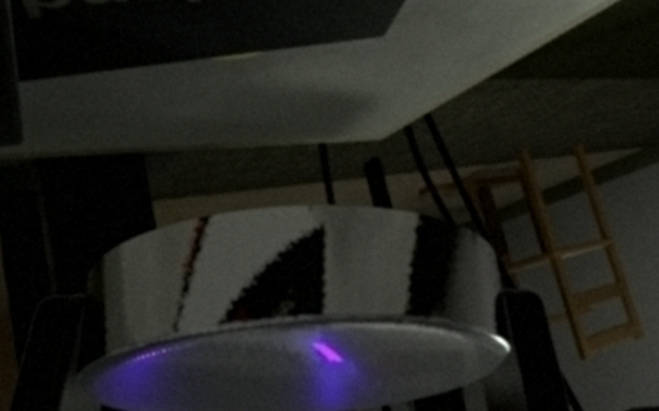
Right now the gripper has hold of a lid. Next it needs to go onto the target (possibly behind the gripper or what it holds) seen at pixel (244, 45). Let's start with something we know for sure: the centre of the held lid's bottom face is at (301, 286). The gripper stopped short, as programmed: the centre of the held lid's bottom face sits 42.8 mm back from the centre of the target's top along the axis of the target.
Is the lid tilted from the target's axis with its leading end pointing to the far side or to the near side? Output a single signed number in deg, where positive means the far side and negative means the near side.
13.7

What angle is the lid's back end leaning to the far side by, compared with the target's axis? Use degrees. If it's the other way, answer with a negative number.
-13.7

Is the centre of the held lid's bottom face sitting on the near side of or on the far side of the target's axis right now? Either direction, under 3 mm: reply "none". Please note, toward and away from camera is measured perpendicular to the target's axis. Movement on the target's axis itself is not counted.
none

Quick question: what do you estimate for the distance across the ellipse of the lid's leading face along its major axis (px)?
409 px

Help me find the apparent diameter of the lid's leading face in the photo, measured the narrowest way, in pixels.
131 px

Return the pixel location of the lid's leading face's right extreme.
(494, 271)

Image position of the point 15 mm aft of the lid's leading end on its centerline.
(303, 382)

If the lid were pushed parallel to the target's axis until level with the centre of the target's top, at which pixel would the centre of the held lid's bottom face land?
(246, 44)

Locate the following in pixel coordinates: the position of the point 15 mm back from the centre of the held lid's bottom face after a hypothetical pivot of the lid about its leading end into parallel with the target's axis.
(322, 380)
